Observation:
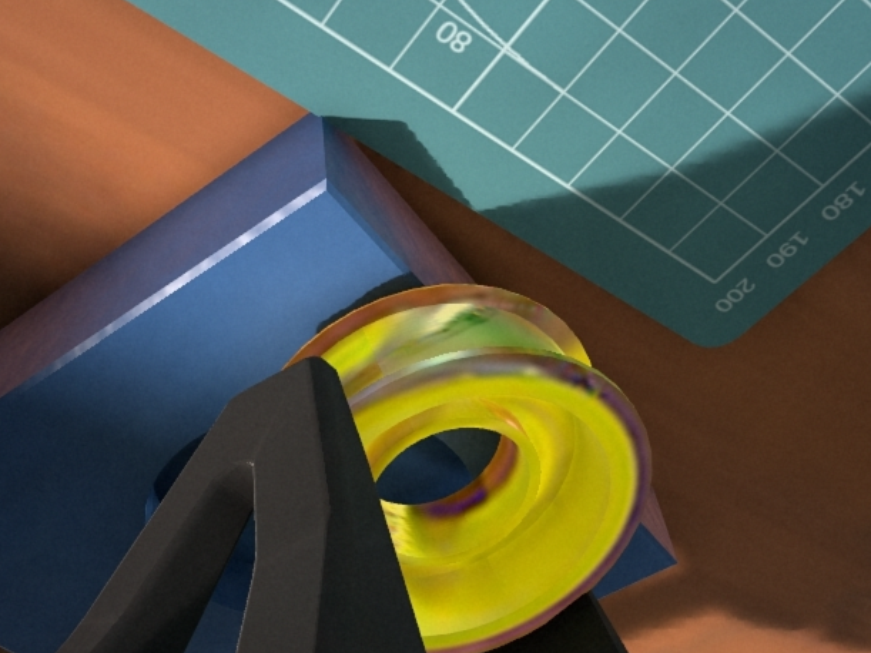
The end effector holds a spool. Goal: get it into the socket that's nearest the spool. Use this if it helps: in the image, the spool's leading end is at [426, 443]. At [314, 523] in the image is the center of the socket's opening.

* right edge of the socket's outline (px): [479, 508]
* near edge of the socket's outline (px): [297, 405]
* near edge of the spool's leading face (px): [415, 288]
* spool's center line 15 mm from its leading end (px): [461, 516]
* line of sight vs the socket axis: 51°
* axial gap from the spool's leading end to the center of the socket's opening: 8 mm
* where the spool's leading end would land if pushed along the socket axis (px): [420, 402]
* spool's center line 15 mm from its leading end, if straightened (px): [439, 531]

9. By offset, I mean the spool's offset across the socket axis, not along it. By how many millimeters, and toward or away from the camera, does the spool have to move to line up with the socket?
24 mm away from the camera.

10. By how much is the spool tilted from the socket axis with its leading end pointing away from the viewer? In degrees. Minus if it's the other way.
7

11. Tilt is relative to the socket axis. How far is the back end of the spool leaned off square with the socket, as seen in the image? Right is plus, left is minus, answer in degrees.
11°

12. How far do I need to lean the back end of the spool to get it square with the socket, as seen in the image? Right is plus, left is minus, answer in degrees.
-11°
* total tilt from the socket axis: 13°
